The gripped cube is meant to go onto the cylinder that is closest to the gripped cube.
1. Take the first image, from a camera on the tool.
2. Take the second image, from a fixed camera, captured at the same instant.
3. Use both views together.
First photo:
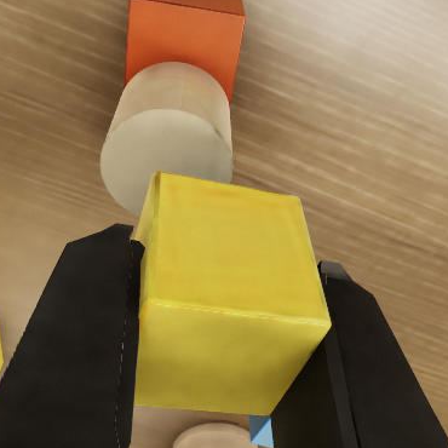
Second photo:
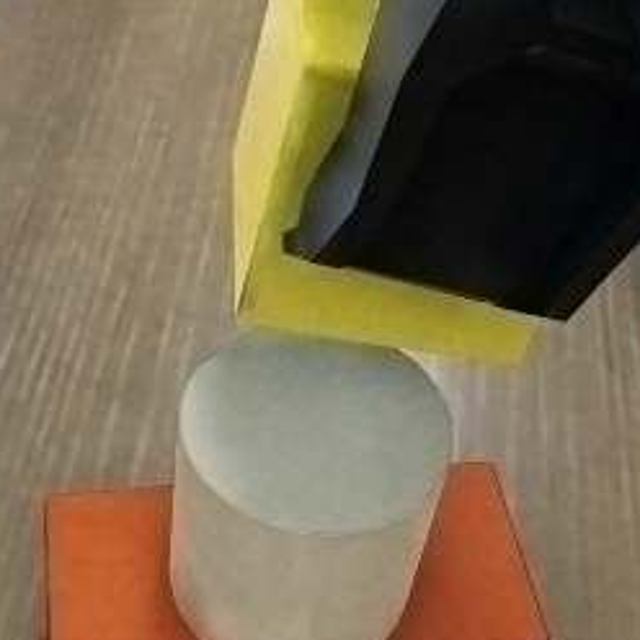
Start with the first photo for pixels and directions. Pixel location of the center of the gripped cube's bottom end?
[209, 234]
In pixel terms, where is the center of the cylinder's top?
[167, 169]
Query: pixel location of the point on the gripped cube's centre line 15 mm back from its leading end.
[212, 294]
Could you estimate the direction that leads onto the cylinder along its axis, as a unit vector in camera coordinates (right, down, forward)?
[-0.02, -0.49, 0.87]
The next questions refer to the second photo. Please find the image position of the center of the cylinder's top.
[319, 418]
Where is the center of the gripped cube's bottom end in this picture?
[369, 255]
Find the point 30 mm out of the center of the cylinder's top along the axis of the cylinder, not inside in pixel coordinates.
[358, 209]
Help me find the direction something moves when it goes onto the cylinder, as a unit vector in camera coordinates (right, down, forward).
[-0.18, 0.67, 0.72]
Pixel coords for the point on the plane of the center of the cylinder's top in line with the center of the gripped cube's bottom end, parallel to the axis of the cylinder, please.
[350, 346]
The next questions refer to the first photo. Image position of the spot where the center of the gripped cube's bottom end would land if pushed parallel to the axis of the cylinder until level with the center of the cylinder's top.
[209, 195]
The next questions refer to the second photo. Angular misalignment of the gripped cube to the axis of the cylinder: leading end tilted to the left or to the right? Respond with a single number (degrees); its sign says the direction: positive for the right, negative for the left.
-6
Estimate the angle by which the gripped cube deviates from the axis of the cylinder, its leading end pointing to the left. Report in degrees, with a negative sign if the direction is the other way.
6
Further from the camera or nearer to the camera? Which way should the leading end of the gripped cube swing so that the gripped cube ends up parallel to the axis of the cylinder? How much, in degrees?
6° further
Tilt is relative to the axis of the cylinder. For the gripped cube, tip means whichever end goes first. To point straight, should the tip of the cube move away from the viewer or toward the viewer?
away
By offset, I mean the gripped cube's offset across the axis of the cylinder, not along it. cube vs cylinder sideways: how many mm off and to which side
1.9 mm, right
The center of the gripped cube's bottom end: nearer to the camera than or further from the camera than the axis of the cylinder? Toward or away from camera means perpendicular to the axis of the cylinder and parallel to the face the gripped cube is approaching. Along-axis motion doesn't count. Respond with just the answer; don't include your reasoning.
Further
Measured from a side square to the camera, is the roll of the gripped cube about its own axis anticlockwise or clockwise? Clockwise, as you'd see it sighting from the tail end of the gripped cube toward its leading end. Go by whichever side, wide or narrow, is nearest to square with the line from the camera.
Anticlockwise
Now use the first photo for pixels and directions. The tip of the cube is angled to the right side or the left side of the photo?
It is angled to the left side.
